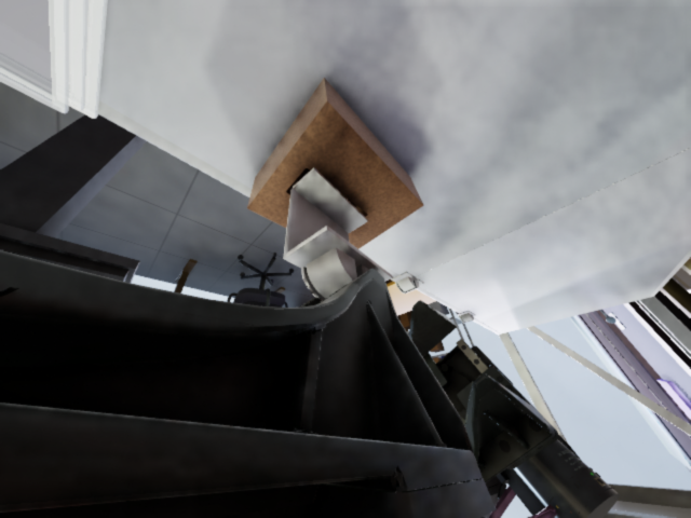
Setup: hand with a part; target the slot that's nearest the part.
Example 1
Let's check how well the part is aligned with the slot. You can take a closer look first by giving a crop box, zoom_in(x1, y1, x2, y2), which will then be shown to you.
zoom_in(230, 80, 440, 290)
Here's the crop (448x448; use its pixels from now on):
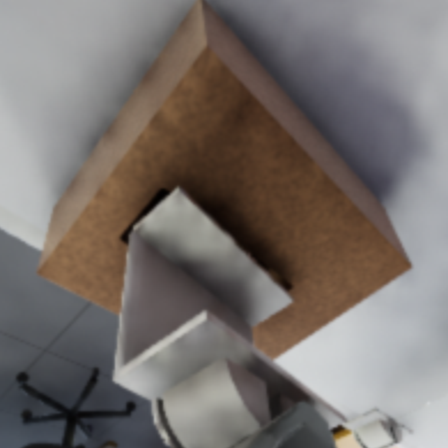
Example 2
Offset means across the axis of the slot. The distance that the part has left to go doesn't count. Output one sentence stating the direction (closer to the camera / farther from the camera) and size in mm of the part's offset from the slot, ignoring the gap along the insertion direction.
The part is 2.1 mm closer to the camera.
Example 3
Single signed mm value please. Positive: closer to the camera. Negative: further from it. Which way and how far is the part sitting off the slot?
2.1
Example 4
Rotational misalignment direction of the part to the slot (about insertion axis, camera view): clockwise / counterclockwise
clockwise
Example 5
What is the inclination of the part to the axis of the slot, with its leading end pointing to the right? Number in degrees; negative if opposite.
0.5
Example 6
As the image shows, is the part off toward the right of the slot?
Yes
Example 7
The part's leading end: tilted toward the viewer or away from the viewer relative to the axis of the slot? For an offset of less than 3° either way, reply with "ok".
ok
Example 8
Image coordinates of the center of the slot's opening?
(213, 264)
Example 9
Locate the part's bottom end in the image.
(218, 266)
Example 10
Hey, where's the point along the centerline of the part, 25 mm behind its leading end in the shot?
(223, 317)
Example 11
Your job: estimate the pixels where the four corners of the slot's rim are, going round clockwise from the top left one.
(162, 186), (294, 286), (249, 320), (118, 238)
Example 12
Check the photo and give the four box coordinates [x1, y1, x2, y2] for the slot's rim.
[118, 186, 294, 320]
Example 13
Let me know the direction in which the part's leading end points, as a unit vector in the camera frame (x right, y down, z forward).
[-0.09, -0.80, 0.59]
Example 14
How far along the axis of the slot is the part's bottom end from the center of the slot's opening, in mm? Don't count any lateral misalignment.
3.7 mm
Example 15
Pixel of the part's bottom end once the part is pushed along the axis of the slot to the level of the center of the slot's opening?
(218, 259)
